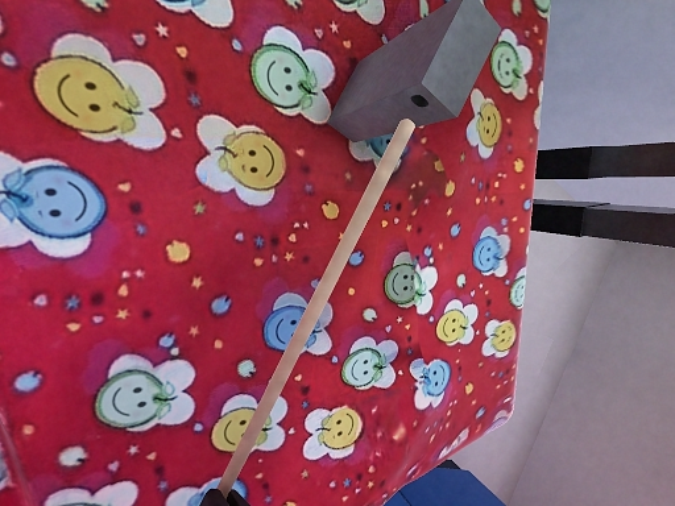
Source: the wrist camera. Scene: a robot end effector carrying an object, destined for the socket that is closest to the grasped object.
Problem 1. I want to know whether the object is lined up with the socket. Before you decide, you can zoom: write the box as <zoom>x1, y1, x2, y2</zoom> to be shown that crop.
<zoom>330, 70, 480, 220</zoom>
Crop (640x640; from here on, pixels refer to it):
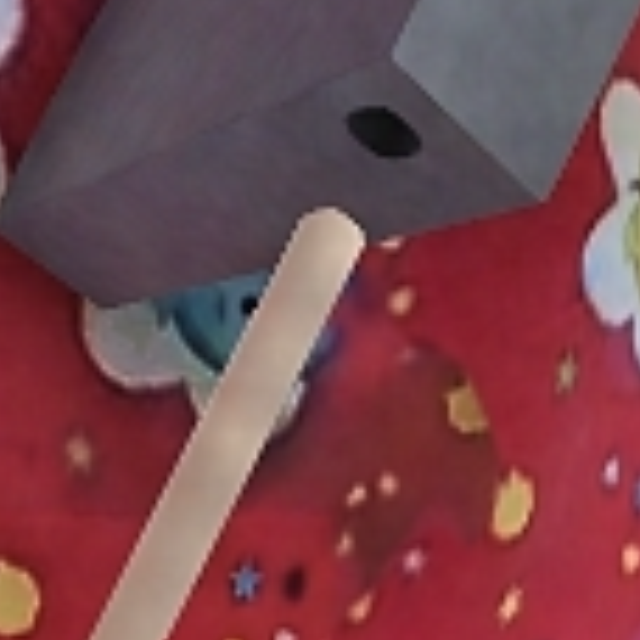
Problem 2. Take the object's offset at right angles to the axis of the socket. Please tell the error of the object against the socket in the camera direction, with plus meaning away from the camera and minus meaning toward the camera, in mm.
-2.5 mm
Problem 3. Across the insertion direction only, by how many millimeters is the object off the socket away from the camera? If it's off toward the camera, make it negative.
-2.5 mm
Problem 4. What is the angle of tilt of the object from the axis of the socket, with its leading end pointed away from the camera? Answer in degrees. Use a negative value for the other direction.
-0.7
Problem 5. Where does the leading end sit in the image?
x=336, y=225
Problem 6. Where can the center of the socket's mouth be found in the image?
x=383, y=133
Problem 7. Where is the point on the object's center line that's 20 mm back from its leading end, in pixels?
x=218, y=457
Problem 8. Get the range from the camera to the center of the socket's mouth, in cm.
12.7 cm
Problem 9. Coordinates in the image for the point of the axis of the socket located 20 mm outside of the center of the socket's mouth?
x=270, y=358
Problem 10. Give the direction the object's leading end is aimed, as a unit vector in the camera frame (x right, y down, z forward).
[0.45, -0.89, 0.03]
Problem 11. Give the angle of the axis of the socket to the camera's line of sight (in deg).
60.5
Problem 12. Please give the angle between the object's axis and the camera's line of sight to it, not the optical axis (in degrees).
64.6
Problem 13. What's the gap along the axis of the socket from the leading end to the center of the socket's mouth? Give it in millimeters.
9.4 mm
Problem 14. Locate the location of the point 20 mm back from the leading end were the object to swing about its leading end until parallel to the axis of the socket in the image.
x=219, y=457
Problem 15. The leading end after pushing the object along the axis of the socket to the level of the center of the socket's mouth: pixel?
x=390, y=116
